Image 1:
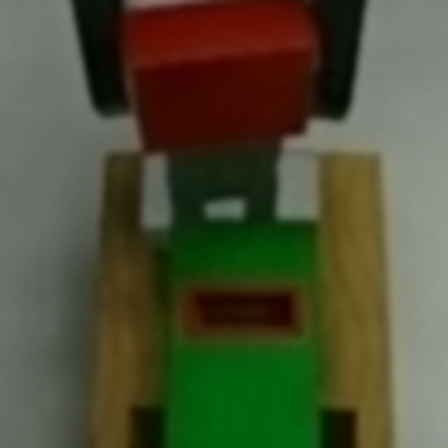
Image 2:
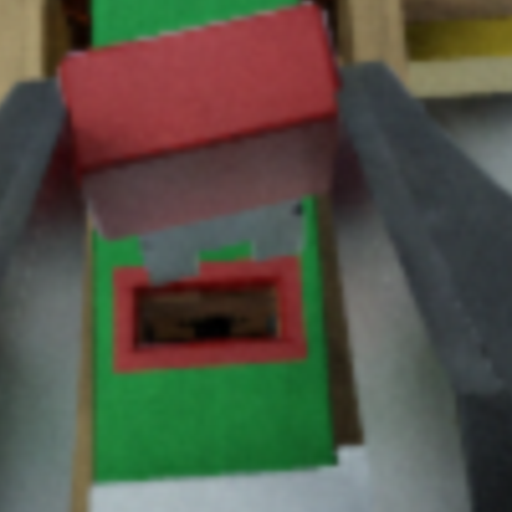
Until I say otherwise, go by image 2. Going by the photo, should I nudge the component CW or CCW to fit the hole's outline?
Nudge it 9° CW.
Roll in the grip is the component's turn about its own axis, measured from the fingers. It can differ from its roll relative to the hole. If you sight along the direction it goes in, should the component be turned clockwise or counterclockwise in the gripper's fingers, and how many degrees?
Clockwise, 10 degrees
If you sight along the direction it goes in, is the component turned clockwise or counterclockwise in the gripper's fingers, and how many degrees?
Counterclockwise, 10 degrees
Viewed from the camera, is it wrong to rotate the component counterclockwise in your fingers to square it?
Yes
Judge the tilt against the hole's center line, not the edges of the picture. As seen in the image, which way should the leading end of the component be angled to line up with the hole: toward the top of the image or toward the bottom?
top
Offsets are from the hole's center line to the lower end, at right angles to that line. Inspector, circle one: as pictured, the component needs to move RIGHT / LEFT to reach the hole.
Left
